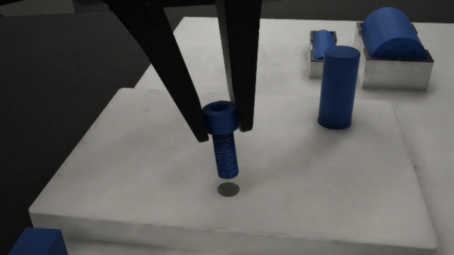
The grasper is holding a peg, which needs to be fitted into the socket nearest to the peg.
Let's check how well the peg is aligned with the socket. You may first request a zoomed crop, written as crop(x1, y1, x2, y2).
crop(180, 100, 300, 220)
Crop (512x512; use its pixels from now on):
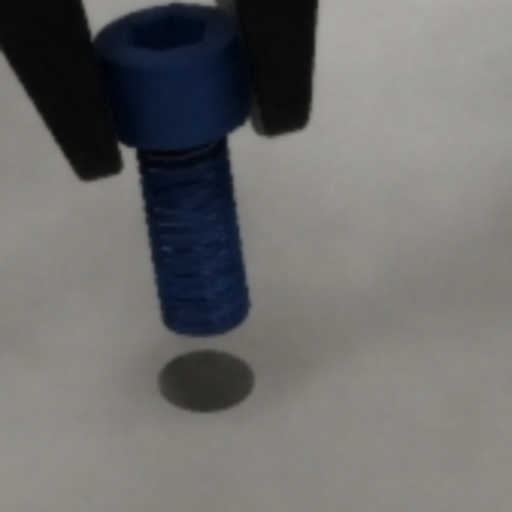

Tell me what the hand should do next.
Tilt the peg's top 6 degrees to the right and 4 degrees toward the viewer, pivoting on its leading end. Move the peg 1.8 mm away from the viewer. Then slide it straight in.
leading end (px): (206, 315)
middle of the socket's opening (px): (205, 379)
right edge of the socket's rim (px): (253, 378)
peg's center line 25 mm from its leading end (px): (170, 71)
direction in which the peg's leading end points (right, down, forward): [0.12, 0.88, 0.46]
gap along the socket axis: 9.0 mm
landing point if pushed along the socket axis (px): (208, 392)
